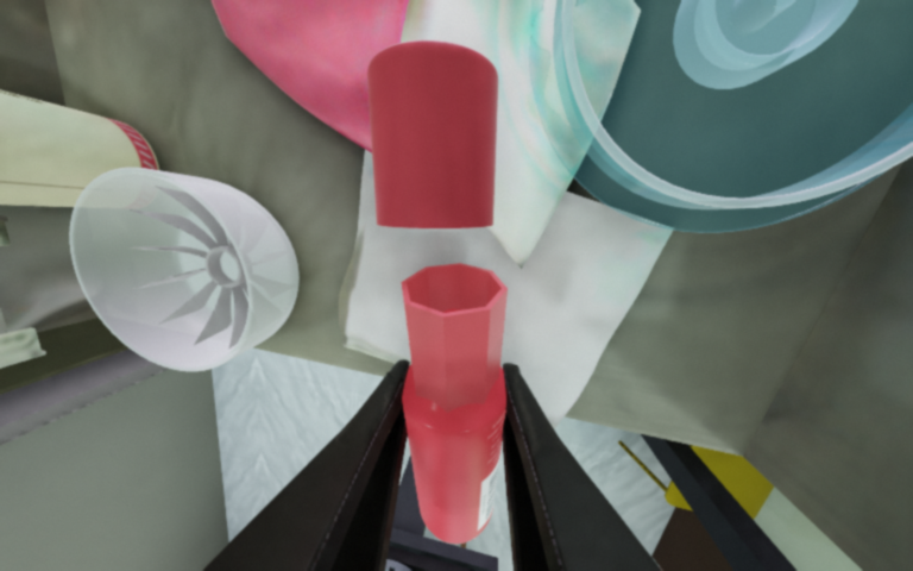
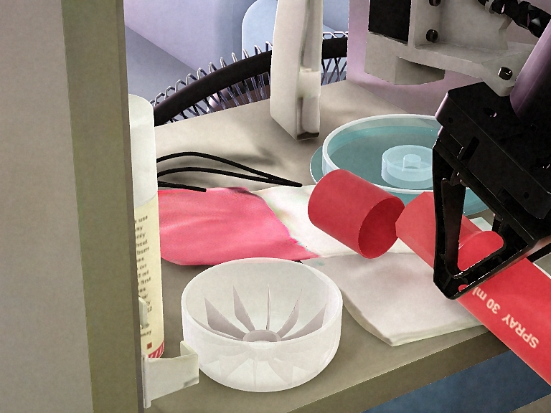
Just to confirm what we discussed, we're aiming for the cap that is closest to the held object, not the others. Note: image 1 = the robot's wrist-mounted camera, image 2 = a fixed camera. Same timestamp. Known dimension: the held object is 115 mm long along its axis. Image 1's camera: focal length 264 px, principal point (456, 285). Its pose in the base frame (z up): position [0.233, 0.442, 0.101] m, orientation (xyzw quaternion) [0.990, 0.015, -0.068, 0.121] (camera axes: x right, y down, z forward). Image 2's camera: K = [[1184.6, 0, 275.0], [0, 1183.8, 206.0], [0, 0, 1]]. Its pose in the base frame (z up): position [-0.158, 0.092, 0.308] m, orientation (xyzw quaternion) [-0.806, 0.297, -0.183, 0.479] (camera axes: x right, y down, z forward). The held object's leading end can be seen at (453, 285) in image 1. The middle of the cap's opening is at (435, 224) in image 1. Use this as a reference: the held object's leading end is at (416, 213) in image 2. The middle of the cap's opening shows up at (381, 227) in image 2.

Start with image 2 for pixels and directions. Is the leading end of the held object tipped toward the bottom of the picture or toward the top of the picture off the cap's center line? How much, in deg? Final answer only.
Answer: 10.8 degrees up
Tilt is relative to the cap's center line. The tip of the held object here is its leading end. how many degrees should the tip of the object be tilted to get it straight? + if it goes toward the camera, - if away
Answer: -7.4°
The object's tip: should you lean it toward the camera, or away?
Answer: away
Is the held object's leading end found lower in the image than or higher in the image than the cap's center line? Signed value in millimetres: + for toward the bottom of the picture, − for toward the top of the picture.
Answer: -14
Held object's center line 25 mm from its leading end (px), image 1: (454, 355)
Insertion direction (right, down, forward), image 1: [0.01, -0.96, -0.28]
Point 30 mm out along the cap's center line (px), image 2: (426, 253)
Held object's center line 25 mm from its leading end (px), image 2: (452, 245)
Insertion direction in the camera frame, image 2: [-0.65, -0.40, 0.64]
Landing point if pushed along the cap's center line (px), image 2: (393, 201)
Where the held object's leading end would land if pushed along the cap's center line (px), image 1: (453, 227)
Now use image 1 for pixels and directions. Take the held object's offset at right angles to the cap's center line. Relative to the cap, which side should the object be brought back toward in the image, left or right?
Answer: Left
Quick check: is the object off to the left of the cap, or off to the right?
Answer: It's off to the right.
